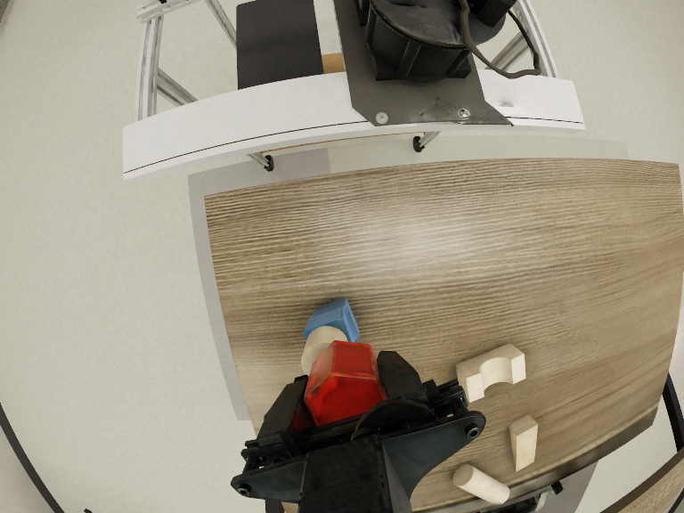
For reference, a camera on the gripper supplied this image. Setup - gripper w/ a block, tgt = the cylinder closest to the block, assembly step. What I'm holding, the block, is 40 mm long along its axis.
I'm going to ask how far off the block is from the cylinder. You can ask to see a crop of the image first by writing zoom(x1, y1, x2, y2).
zoom(270, 310, 430, 470)
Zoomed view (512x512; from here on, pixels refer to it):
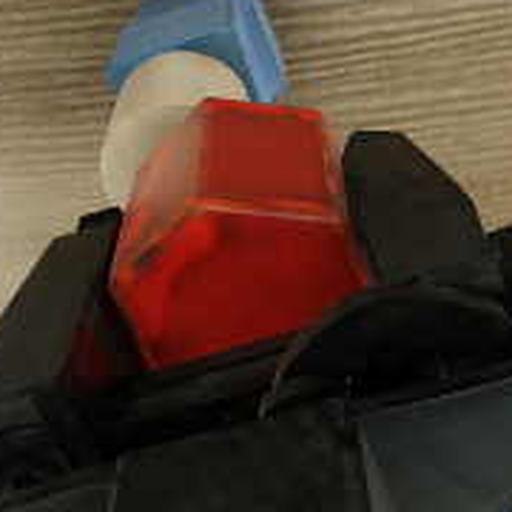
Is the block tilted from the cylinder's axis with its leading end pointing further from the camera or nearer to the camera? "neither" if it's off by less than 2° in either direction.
neither
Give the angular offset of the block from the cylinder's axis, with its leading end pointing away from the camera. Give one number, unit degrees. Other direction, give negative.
-0.5
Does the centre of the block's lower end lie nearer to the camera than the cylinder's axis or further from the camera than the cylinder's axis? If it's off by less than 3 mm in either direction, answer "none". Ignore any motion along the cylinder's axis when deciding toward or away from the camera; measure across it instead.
none
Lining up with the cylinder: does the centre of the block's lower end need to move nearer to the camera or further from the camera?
nearer
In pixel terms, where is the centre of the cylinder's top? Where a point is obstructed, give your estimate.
(176, 173)
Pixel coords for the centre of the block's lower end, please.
(244, 187)
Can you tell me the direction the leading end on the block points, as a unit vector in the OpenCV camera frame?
[0.01, -0.11, 0.99]
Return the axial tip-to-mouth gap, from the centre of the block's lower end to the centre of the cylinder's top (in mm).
1 mm
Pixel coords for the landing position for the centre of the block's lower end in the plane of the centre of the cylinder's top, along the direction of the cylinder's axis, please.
(244, 185)
